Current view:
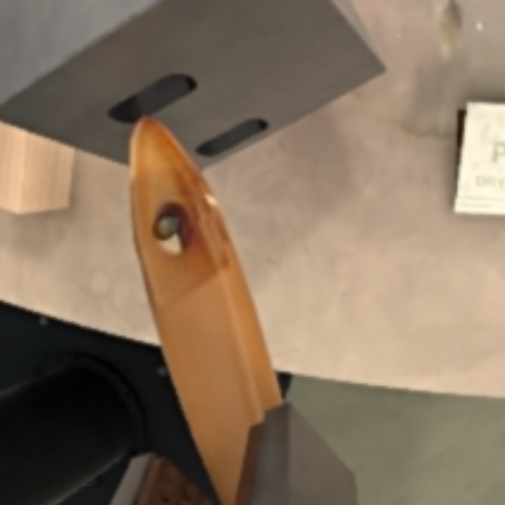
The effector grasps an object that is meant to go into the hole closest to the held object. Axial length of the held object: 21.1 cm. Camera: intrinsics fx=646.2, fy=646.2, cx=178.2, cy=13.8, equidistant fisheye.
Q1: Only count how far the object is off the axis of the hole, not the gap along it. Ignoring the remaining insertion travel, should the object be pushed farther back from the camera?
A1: Yes.
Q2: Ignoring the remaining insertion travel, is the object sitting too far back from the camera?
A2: No.
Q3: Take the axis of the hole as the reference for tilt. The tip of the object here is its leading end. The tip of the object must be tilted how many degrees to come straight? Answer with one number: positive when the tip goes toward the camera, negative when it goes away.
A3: +13°
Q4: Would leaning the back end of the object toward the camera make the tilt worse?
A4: Yes
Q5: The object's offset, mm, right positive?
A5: -3.0 mm
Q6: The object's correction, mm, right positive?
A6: 3.0 mm
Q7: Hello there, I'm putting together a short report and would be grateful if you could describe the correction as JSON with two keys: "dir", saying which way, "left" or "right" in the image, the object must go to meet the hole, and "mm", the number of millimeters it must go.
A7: {"dir": "right", "mm": 3.0}
